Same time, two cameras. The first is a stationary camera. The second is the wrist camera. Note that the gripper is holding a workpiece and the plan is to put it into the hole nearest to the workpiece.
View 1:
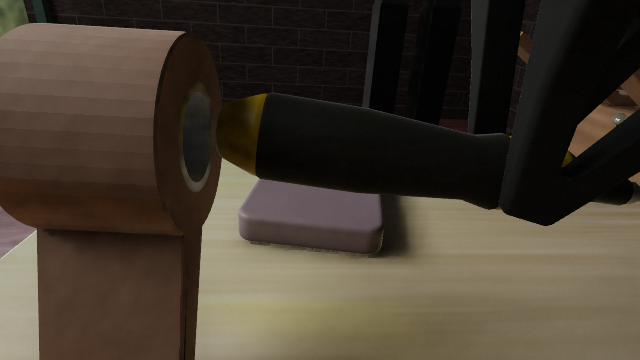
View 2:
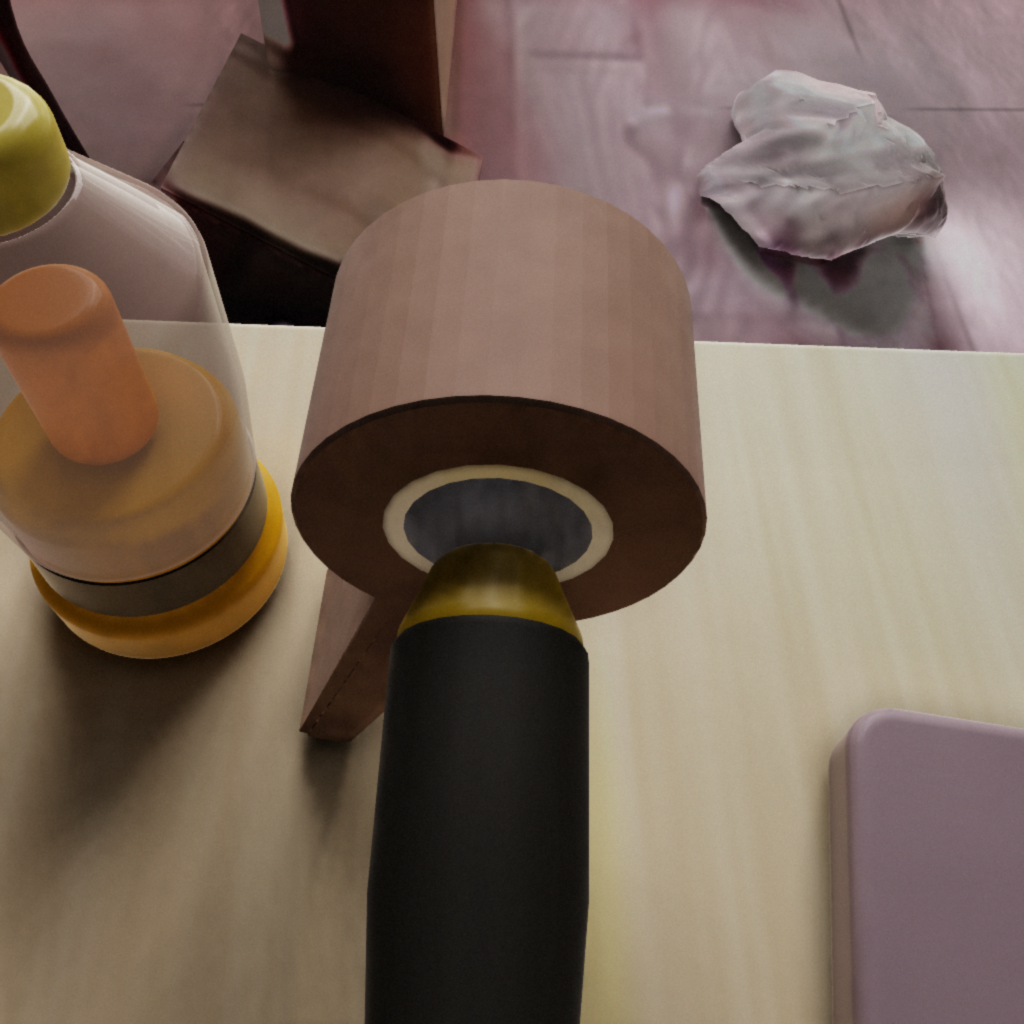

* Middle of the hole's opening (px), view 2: (497, 533)
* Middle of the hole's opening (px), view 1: (198, 137)
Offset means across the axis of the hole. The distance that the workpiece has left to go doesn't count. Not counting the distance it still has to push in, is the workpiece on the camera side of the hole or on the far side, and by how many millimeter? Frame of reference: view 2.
On the camera side, 3 mm.
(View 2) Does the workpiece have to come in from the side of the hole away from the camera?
No
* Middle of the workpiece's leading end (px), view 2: (494, 556)
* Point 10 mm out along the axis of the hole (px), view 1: (236, 139)
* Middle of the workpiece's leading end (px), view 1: (217, 128)
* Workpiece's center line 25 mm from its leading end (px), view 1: (310, 143)
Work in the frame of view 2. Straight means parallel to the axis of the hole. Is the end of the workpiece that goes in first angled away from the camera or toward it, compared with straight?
toward
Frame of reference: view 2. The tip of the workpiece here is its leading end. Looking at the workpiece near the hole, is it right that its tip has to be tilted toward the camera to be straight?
No
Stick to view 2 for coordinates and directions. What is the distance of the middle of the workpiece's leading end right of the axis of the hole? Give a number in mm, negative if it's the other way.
0
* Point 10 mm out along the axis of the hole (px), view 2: (493, 602)
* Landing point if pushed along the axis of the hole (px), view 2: (496, 520)
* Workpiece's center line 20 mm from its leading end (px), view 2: (486, 717)
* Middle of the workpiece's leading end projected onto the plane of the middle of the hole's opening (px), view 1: (197, 127)
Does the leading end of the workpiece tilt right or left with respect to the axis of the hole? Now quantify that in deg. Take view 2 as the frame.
1° left
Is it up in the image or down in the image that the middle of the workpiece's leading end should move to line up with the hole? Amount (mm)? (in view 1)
3 mm down
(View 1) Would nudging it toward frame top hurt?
Yes
